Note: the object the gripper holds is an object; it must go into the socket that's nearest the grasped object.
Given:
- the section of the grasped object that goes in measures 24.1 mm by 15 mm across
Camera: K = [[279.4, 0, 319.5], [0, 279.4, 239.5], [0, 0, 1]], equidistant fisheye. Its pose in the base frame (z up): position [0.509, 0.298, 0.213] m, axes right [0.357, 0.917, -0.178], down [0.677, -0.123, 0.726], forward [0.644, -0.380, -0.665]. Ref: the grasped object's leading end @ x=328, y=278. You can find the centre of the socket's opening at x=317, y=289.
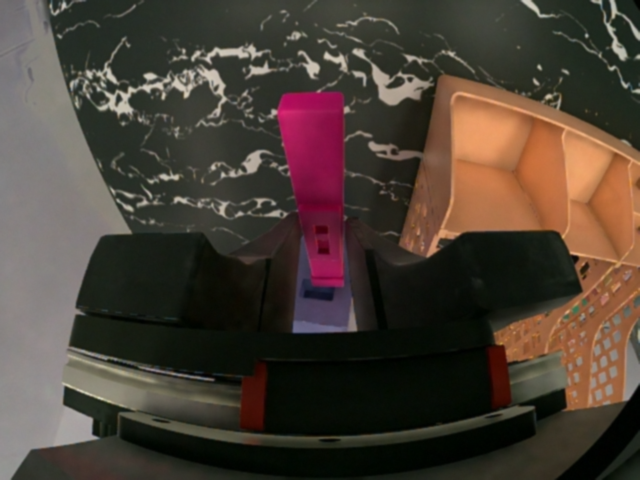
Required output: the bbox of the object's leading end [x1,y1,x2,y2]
[312, 268, 344, 287]
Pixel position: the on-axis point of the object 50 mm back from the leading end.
x=325, y=247
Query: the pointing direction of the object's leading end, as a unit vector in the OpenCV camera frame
[0.06, 0.50, 0.87]
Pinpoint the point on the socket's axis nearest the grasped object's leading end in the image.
x=316, y=283
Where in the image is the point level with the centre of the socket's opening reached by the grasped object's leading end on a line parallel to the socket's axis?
x=328, y=284
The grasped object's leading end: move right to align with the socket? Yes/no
no
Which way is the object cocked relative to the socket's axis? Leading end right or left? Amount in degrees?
right, 1°
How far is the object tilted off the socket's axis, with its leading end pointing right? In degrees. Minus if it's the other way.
1
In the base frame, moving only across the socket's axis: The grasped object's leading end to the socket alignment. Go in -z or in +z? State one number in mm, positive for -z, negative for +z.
-6.2
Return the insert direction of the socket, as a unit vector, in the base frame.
[0.95, -0.32, 0.00]
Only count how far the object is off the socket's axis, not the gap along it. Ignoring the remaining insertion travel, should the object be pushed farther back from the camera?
No.
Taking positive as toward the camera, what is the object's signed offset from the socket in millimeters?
-4.2 mm
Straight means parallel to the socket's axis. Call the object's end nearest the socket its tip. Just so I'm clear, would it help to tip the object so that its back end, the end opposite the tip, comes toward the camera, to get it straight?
No
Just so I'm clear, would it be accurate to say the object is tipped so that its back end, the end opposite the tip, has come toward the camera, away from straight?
Yes
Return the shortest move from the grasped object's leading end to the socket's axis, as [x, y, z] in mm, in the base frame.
[-2.5, -7.6, 6.2]
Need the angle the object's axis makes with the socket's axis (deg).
13°
